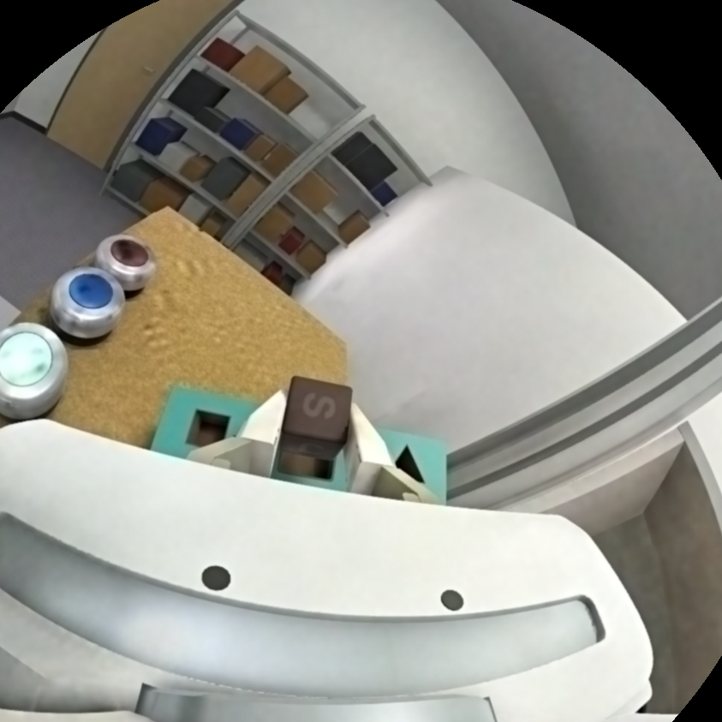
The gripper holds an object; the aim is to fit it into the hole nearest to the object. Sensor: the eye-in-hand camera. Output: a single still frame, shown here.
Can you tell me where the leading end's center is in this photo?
(310, 431)
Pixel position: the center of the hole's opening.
(309, 450)
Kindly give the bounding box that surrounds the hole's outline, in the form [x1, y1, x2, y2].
[278, 422, 337, 480]
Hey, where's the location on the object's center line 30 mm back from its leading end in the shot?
(318, 408)
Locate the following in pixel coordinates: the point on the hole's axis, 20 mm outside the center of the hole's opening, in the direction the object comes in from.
(313, 440)
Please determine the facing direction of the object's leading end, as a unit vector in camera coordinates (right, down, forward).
[-0.21, 0.39, 0.89]
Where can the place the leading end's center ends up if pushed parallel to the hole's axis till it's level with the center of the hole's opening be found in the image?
(304, 445)
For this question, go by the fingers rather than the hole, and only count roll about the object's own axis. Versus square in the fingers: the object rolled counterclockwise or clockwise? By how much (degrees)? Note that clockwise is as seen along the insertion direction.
counterclockwise, 1°
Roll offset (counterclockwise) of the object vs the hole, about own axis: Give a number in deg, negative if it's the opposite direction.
0
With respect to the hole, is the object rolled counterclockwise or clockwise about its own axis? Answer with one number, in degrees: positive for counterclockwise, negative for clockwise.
0
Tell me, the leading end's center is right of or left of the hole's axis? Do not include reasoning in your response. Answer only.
left
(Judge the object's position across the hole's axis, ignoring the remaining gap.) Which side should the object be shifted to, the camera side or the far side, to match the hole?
The camera side, 2 mm.
